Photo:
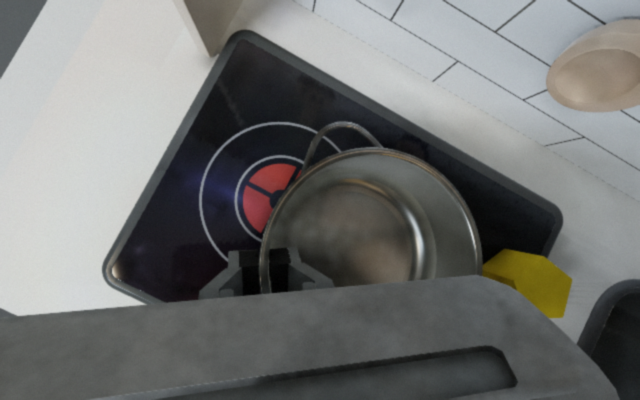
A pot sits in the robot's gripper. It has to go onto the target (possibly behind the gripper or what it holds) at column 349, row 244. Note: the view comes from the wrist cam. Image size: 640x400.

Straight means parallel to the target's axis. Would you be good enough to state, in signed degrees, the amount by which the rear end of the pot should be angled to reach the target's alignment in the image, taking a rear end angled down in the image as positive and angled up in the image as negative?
+3°
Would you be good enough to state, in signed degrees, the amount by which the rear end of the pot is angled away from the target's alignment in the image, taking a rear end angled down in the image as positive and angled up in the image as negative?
-3°
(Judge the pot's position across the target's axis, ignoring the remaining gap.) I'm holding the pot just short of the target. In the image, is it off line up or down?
down
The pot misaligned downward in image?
Yes
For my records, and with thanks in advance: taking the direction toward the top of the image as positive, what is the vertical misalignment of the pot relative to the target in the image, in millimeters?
-6.4 mm
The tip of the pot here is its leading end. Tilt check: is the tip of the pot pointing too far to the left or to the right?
left
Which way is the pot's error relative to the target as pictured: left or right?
Left
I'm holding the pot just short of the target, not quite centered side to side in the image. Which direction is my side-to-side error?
Leftward.
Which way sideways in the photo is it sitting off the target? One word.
left
